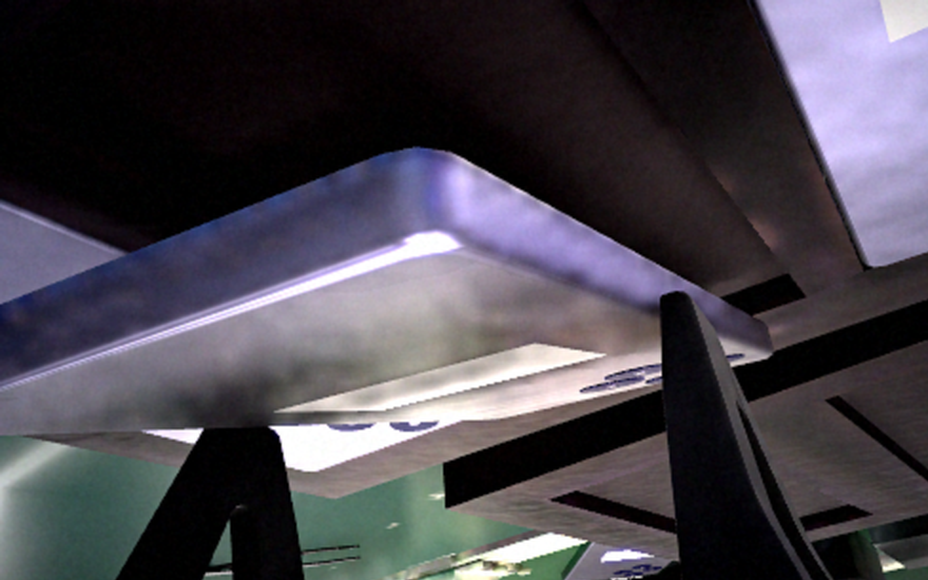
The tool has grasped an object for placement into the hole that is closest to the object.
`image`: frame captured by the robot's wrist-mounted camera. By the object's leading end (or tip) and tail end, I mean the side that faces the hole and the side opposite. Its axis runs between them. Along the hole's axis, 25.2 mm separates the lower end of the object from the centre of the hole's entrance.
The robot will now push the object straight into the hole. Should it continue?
Not yet. Swing the object's tail end 3° left and 15° toward the camera, pivoting on its leading end. Roll it 4° counterclockwise, as seen from its tail end. Shift the object 7 mm right and 5 mm away from the camera. Then push it straight in.

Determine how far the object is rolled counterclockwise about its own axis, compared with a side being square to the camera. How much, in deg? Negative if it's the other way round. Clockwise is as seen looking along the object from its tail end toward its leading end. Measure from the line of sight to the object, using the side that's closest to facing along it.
26
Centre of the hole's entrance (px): (500, 221)
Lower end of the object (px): (477, 335)
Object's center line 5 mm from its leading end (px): (482, 363)
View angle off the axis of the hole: 57°
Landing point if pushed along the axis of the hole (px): (462, 213)
